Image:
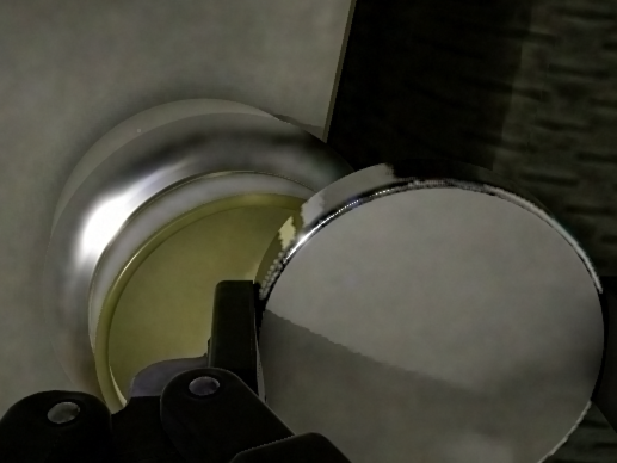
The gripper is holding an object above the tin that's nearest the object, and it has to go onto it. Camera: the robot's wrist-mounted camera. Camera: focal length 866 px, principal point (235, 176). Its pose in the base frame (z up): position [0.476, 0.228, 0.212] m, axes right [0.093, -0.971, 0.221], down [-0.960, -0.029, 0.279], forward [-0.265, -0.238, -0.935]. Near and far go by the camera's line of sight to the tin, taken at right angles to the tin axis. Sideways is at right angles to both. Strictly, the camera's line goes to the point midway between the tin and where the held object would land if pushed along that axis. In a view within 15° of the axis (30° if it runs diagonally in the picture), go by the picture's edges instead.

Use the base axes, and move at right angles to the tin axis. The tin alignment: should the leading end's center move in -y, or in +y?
+y

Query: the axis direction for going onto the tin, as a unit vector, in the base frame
[0.00, 0.00, -1.00]

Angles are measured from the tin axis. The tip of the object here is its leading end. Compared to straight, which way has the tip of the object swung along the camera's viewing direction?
Away from the camera

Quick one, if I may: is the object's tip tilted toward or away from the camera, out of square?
Away

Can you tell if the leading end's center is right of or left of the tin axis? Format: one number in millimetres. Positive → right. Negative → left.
28.3

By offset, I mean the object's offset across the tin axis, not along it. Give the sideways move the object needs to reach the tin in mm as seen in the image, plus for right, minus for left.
-28.3 mm

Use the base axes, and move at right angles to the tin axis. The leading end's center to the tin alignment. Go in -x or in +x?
-x

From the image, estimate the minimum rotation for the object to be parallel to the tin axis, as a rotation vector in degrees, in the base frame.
[14, 1, 0]

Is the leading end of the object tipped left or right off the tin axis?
right
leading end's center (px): (415, 318)
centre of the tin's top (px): (251, 342)
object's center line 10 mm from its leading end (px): (425, 342)
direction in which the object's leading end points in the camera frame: [0.02, -0.27, 0.96]
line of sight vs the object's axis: 27°
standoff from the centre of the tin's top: 9.5 mm
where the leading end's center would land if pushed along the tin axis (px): (396, 298)
